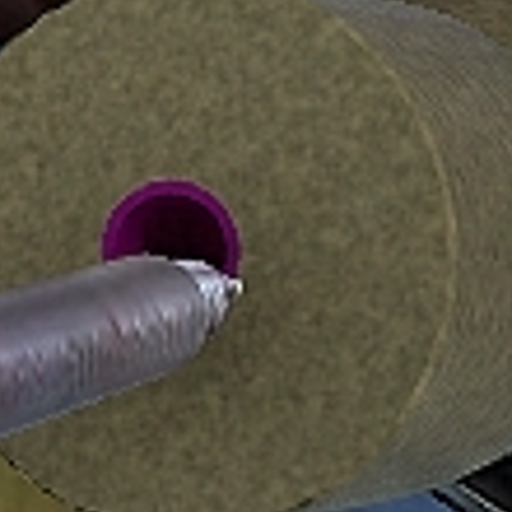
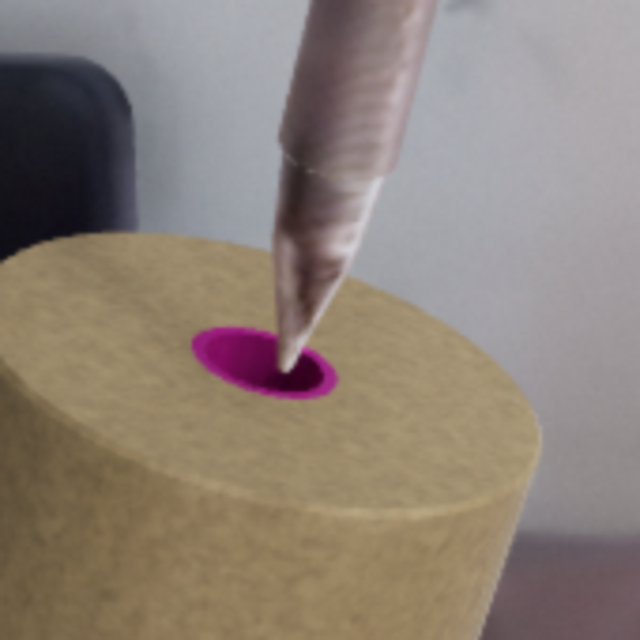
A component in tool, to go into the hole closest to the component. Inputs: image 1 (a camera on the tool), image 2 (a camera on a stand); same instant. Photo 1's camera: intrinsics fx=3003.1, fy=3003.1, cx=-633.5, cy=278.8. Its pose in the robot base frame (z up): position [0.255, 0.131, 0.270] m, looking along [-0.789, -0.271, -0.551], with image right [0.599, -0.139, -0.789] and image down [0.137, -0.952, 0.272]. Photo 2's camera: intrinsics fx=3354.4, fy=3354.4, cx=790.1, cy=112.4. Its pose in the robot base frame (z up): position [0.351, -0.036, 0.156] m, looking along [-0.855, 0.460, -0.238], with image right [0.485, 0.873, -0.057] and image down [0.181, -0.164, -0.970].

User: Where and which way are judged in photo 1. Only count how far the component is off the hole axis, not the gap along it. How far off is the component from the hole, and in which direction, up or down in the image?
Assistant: 3 mm down

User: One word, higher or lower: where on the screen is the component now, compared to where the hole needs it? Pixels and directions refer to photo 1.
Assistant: lower

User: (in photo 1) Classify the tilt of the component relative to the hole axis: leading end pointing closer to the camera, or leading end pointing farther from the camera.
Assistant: farther

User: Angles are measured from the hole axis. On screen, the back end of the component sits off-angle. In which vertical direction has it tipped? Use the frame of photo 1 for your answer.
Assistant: Down

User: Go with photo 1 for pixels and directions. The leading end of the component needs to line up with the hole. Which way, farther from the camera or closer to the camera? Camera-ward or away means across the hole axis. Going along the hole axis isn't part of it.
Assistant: farther

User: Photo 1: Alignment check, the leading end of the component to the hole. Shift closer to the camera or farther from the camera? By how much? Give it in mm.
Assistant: 7 mm farther

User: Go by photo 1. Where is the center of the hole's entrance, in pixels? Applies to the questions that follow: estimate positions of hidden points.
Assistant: (169,253)

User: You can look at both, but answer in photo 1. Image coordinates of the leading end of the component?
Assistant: (236,285)

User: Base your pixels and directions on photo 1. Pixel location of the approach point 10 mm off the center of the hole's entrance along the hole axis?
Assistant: (120,253)

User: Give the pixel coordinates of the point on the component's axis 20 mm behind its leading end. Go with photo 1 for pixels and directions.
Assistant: (151,313)

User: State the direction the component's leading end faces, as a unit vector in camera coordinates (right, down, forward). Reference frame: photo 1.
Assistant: [0.57, -0.11, 0.81]

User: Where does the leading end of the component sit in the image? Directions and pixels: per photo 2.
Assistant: (284,368)

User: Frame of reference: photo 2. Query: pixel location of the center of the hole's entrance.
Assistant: (264,362)

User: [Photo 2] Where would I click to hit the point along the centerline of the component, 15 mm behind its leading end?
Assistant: (323,211)

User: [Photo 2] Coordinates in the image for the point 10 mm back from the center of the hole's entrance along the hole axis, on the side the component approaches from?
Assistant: (296,257)

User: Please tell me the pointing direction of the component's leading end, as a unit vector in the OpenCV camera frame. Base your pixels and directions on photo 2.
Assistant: [-0.27, 0.88, 0.40]

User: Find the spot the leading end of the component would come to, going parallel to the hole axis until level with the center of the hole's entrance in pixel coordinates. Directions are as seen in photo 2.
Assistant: (272,405)

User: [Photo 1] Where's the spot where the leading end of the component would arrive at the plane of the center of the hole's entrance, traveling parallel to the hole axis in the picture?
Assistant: (252,285)
